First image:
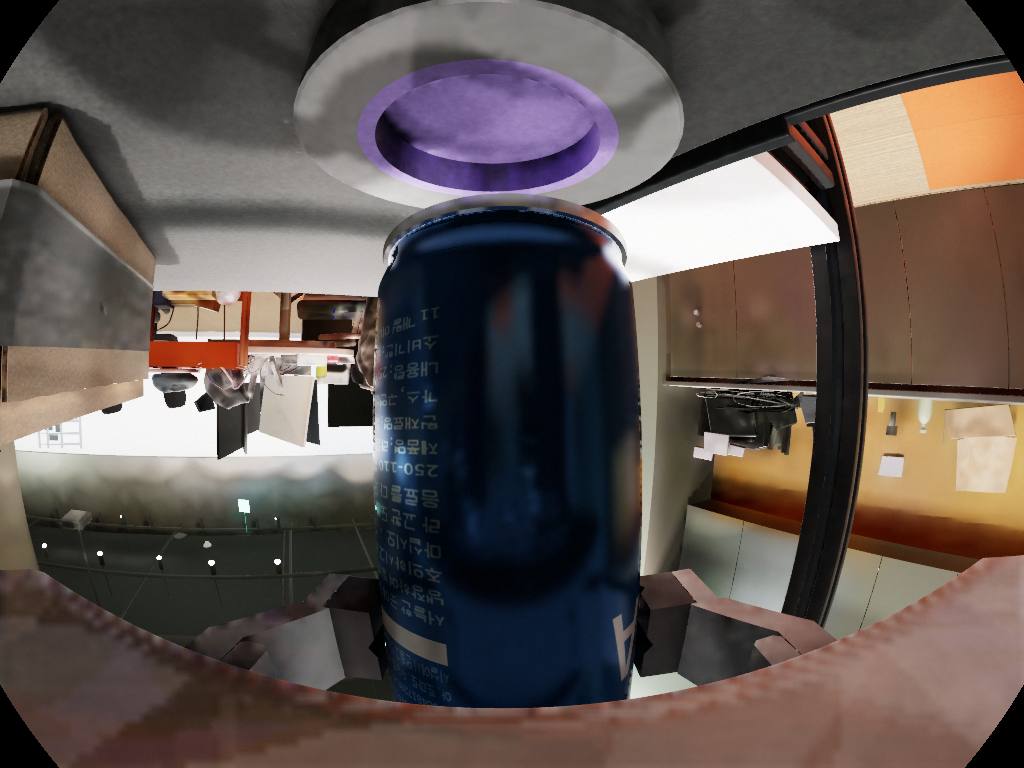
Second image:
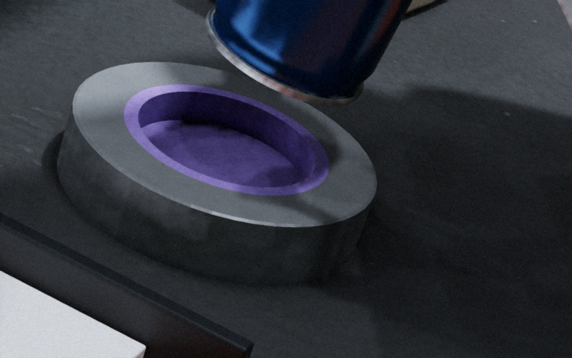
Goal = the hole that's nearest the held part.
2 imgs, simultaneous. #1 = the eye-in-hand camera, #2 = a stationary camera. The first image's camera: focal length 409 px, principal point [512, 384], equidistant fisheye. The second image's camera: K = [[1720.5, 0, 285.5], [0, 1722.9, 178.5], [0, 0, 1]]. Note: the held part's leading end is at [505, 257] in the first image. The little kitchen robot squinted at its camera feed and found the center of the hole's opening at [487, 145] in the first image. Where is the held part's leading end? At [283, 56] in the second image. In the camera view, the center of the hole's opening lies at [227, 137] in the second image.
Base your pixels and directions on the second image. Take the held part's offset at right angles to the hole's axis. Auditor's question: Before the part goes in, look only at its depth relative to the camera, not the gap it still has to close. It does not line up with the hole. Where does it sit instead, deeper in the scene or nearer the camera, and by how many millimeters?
Nearer the camera, 4 mm
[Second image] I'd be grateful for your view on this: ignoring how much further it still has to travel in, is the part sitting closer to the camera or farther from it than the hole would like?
closer
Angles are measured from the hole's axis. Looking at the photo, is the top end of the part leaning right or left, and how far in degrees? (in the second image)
Right, 8.2°
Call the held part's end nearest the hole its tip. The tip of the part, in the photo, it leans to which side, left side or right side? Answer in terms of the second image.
left
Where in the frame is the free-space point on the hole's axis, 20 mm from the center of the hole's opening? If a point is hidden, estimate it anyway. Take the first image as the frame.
[484, 214]
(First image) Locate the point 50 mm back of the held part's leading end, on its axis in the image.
[508, 496]
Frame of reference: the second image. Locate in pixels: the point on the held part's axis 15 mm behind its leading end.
[304, 14]
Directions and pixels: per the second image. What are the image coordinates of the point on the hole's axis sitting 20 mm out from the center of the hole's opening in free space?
[245, 81]
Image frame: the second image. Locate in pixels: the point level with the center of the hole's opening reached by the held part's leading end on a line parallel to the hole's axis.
[252, 151]
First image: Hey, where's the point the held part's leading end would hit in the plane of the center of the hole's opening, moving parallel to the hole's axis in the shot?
[507, 129]
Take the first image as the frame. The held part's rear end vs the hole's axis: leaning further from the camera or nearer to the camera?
nearer
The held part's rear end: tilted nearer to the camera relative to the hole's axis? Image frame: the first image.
yes
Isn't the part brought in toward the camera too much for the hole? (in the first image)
Yes
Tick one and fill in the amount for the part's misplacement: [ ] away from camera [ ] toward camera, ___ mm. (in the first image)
Toward camera, 8 mm
